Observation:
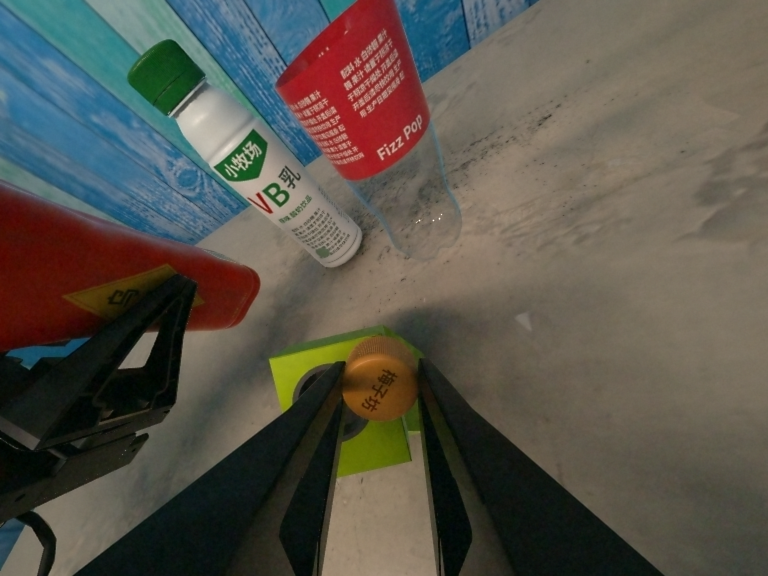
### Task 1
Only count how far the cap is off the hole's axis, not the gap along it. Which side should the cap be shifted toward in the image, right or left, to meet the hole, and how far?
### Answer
Left, 16.5 mm
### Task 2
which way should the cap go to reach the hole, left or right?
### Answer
left
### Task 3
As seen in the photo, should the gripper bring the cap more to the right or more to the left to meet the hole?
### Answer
It should bring it more to the left.
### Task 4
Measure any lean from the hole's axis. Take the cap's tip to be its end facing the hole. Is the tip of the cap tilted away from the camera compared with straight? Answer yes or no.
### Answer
no
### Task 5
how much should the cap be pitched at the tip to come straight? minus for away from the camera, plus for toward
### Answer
-13°
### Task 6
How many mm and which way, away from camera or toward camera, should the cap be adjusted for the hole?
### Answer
25.8 mm away from the camera.
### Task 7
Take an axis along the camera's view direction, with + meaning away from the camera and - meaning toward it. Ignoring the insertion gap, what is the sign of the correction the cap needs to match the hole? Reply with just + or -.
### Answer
+
